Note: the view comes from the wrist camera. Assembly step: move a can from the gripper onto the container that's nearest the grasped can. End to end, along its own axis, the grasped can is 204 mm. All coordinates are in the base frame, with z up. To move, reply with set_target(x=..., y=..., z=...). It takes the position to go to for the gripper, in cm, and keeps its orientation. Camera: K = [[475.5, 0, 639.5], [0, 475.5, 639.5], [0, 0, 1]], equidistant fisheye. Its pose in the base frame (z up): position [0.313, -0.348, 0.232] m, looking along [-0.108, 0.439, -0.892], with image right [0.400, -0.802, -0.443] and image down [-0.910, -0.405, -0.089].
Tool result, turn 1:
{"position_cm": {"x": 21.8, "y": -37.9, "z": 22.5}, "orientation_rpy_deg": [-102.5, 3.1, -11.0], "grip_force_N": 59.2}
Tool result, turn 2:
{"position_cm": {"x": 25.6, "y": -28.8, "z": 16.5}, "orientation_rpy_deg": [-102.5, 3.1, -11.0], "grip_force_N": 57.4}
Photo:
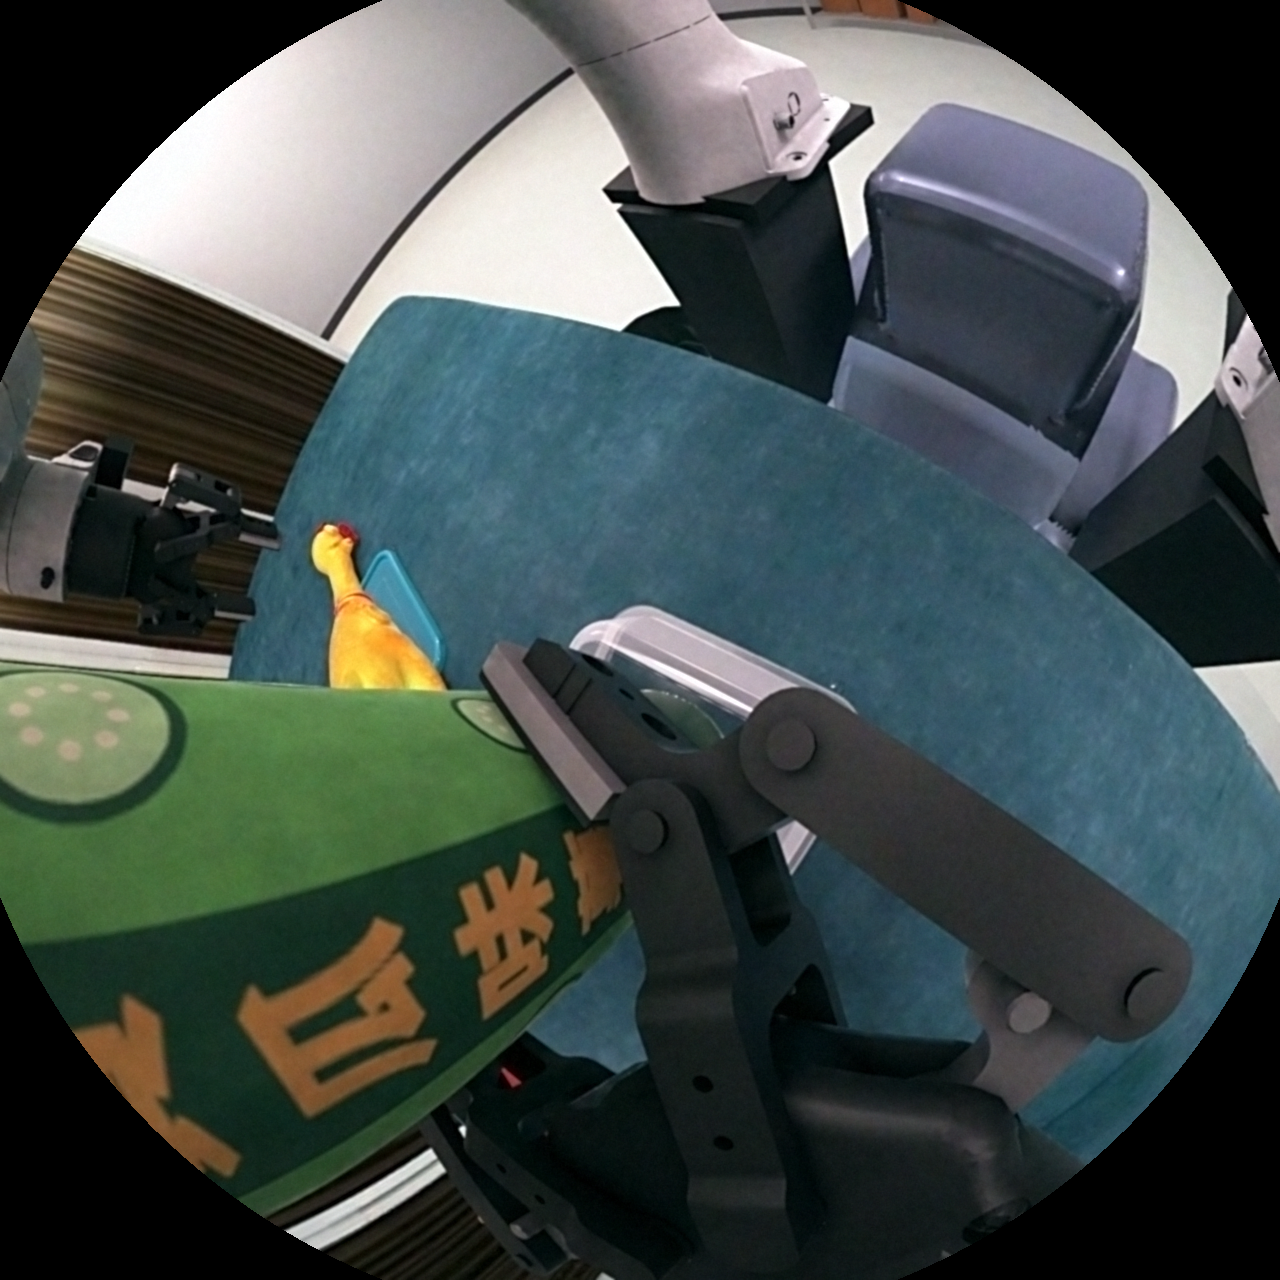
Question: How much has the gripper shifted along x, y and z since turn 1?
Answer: {"x": 3.8, "y": 9.1, "z": -6.0}
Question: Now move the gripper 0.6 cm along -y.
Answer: set_target(x=25.6, y=-29.4, z=16.5)
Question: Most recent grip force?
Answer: 57.4 N
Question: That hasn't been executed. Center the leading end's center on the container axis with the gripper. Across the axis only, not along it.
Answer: set_target(x=25.4, y=-28.5, z=16.5)
